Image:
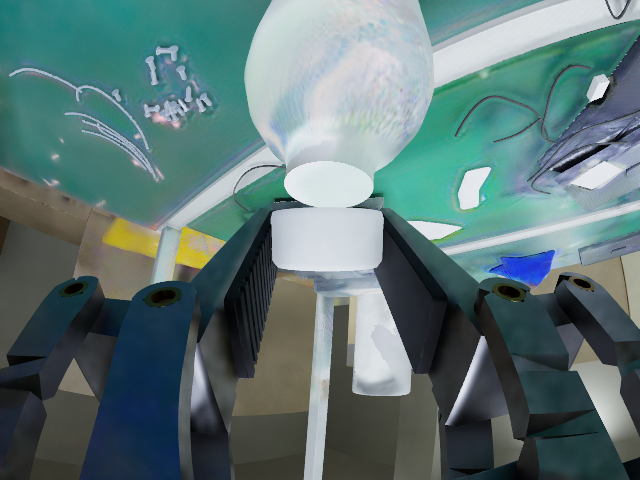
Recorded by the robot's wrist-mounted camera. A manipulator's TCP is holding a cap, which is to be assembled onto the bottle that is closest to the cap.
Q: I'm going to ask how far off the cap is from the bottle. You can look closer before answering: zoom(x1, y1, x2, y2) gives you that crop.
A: zoom(240, 110, 420, 290)
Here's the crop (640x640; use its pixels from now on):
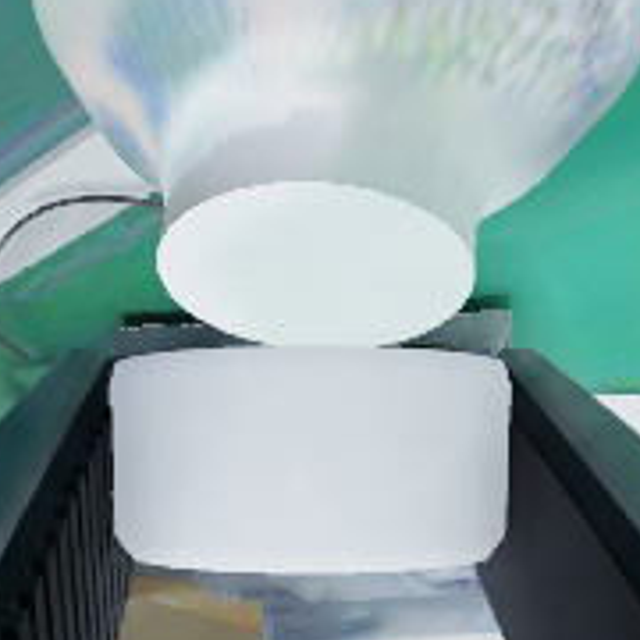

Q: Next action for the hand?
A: Tilt the cap's back end 3.6 degrees to the left and 21.7 degrees nearer to the camera, pivoting on its leading end. Then slide it straight on.

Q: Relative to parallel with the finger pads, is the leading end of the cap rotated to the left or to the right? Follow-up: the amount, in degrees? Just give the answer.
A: 0.1 degrees right
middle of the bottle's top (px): [314, 276]
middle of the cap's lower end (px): [309, 366]
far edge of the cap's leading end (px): [304, 381]
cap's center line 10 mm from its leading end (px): [309, 477]
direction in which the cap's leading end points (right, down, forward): [0.00, -1.00, 0.00]
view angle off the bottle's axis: 58.5 degrees
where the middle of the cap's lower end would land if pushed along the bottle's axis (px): [315, 275]
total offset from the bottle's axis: 0.0002 m
